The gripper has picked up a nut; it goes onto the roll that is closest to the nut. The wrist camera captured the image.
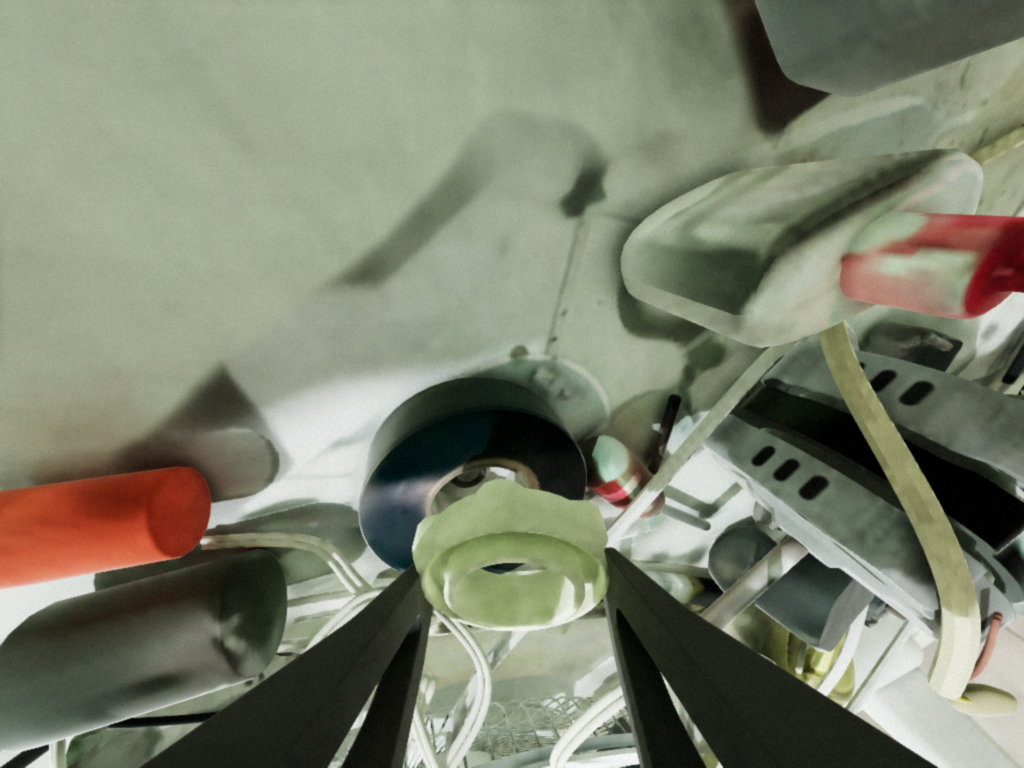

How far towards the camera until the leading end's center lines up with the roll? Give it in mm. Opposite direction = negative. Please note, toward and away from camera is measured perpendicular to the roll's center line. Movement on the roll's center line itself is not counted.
-3.4

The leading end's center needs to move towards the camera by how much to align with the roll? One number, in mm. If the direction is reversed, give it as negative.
-3.4

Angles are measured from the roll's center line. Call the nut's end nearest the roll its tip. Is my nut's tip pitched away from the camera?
No.

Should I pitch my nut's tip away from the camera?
Yes.

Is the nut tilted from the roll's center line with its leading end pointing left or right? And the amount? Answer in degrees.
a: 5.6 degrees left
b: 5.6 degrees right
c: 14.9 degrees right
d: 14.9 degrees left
c

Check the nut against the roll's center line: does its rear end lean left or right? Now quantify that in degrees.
left, 14.9 degrees

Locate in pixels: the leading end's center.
(514, 545)

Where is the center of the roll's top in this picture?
(481, 507)

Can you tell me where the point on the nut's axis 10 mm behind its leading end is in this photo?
(514, 580)

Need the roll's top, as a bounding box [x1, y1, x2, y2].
[358, 408, 588, 583]

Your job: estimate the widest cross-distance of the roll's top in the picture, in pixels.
236 px

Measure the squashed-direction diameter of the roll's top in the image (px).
167 px

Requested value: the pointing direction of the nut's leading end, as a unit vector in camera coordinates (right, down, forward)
[0.00, -0.53, 0.85]

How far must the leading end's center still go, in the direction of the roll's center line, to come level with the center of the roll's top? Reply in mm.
20.3 mm

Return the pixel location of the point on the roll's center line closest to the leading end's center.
(494, 560)

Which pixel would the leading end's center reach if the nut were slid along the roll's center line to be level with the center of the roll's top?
(498, 494)

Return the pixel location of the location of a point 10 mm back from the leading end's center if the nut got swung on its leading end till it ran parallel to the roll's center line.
(523, 577)
